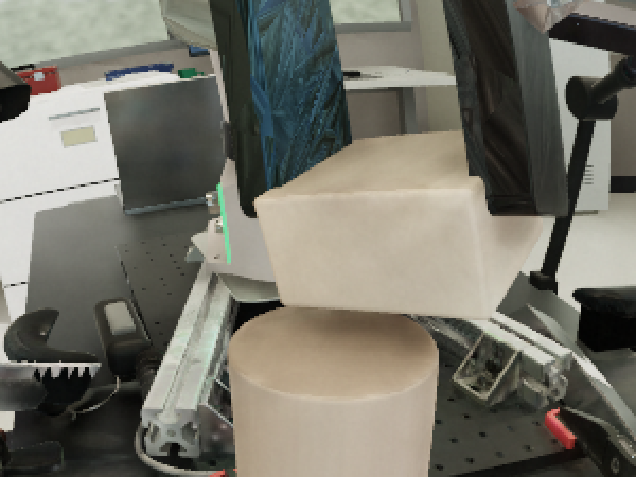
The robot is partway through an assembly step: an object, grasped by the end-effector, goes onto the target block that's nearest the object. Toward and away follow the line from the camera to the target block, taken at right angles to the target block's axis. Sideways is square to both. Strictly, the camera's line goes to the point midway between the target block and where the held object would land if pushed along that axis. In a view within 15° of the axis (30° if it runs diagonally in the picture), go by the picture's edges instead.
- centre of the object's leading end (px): (421, 266)
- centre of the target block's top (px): (333, 342)
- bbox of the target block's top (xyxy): [227, 299, 439, 397]
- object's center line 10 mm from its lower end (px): (407, 194)
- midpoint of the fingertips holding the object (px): (407, 216)
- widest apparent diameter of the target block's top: 212 px
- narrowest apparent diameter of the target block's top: 98 px
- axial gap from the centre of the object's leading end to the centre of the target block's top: 8 mm
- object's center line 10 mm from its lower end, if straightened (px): (420, 193)
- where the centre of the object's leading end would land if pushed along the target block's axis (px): (419, 321)
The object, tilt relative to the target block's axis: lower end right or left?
right
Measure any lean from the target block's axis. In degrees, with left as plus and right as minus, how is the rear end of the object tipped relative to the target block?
+10°
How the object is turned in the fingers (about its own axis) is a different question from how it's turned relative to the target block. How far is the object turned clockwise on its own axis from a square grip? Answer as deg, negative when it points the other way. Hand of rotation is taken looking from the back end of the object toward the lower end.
0
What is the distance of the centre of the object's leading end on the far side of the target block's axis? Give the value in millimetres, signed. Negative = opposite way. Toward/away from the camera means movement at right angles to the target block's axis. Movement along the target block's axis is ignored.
8
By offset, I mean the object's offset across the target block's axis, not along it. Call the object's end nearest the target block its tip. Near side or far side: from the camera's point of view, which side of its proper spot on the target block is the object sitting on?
Far side
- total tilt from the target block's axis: 10 degrees
